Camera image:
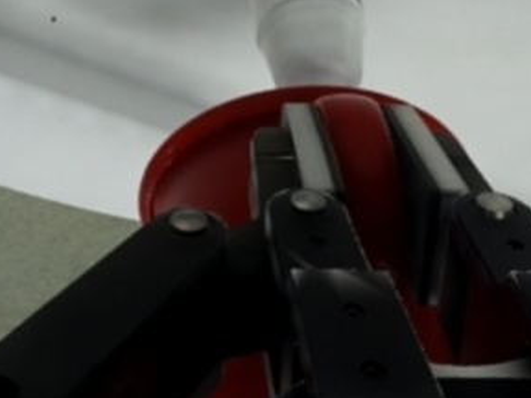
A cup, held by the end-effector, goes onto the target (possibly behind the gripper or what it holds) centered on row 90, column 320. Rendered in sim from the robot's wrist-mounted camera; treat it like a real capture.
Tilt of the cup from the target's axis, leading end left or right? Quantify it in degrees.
1° left
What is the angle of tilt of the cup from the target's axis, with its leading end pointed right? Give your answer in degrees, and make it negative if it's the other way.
-1
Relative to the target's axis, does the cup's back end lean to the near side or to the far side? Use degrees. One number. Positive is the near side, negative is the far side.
7
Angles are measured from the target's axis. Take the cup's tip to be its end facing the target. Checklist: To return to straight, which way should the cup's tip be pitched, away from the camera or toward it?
The tip should be pitched 7° toward the camera.
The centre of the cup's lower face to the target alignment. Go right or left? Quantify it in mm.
9.2 mm right
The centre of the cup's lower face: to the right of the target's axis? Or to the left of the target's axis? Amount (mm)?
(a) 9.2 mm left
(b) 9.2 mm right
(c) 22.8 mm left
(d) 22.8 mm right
a
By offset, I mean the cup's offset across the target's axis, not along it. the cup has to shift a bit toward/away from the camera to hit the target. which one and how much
away, 5.9 mm
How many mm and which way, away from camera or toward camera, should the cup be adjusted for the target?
5.9 mm away from the camera.
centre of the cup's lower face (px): [303, 197]
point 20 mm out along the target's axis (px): [327, 142]
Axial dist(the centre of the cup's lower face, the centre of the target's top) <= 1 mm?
no
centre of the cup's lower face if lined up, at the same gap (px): [337, 205]
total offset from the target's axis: 10.9 mm
